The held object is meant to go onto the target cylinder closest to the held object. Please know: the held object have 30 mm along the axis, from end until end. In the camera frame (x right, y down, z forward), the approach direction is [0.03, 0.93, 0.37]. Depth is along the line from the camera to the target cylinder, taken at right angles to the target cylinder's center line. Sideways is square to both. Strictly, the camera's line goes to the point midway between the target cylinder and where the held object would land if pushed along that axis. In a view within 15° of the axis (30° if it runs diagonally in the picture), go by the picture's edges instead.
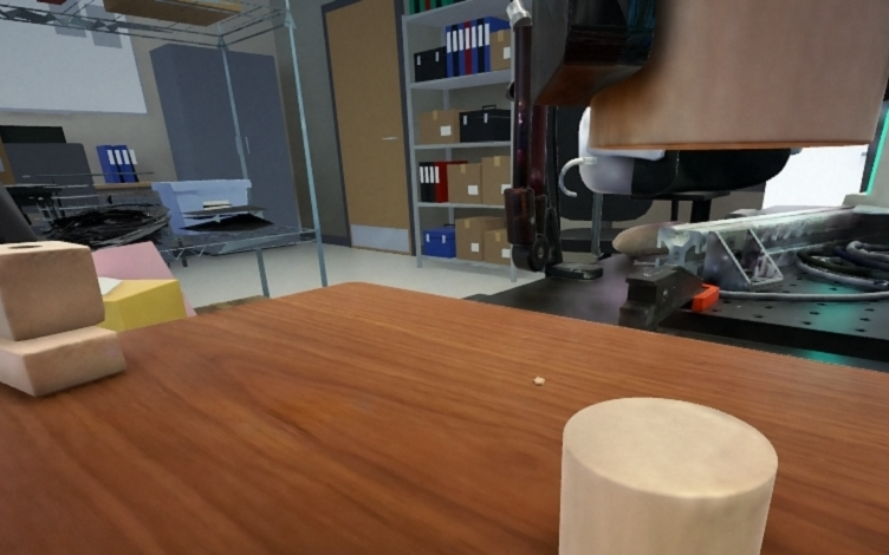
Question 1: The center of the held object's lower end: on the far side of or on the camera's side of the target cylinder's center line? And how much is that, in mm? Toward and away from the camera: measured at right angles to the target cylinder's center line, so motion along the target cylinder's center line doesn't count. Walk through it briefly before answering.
Leading end at [718, 147], target cylinder at [664, 437]
Gap along the axis ≈ 38.2 mm
Pushed straight on, it lands at [679, 446]
Its miss has a component of 7.2 px towards the camera
Scale that way ≈ 3.27 px/mm
Offset = 7.2 / 3.27 = 2.2 mm
So: camera's side, 2.2 mm

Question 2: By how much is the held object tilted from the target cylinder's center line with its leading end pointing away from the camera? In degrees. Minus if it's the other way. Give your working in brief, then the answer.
If it were straight, the held object would be seen about 91° from end-on
It's seen about 91° from end-on
Its top leans 91 - 91 = 0°
So: 0

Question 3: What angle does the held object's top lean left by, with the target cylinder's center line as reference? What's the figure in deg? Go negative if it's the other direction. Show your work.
Leading end at [718, 147]
10 mm back along its center line: [733, 43]
If it were straight, that would be at [731, 43]
The difference has a component of 2.0 px right
At about 10.46 px/mm, that's 2.0 / 10.46 = 0.2 mm
Its top leans asin(0.2 / 10) = 1° that way, so its leading end points left
So: -1

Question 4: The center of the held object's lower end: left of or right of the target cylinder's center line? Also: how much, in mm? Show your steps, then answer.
Leading end at [718, 147], target cylinder at [664, 437]
Gap along the axis ≈ 38.2 mm
Pushed straight on, it lands at [679, 446]
Its miss has a component of 15.7 px right
Scale that way ≈ 7.57 px/mm
Offset = 15.7 / 7.57 = 2.1 mm
So: right, 2.1 mm
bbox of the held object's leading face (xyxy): [588, 143, 872, 149]
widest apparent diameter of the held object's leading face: 284 px
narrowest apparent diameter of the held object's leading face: 5 px
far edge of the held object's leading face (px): [716, 149]
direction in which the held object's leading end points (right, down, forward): [0.01, 0.93, 0.37]
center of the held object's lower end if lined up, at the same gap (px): [698, 148]
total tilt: 1°
